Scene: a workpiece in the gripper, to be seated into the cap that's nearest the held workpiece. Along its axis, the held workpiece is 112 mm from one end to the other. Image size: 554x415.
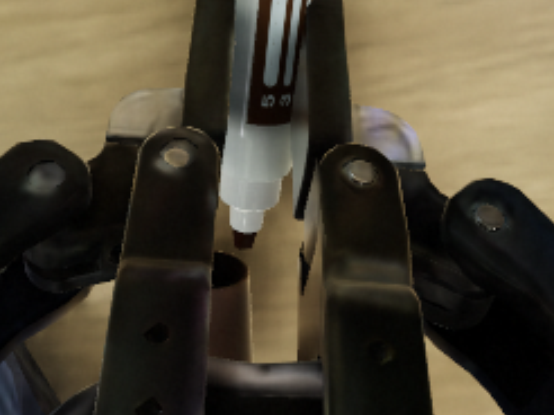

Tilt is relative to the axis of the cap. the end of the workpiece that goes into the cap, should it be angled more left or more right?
right

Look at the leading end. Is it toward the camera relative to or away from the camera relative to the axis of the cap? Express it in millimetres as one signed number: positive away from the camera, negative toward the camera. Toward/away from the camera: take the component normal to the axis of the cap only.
-0.2
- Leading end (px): (244, 250)
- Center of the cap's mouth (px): (212, 269)
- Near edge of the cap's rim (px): (211, 288)
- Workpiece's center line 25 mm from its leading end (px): (256, 143)
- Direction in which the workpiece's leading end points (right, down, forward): [-0.09, 0.95, 0.31]
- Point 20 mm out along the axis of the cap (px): (215, 182)
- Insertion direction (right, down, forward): [-0.03, 0.96, 0.27]

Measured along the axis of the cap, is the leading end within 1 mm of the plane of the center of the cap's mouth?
No
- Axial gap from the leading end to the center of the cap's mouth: 4.8 mm
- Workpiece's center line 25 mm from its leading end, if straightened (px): (249, 140)
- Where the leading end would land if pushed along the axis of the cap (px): (243, 271)
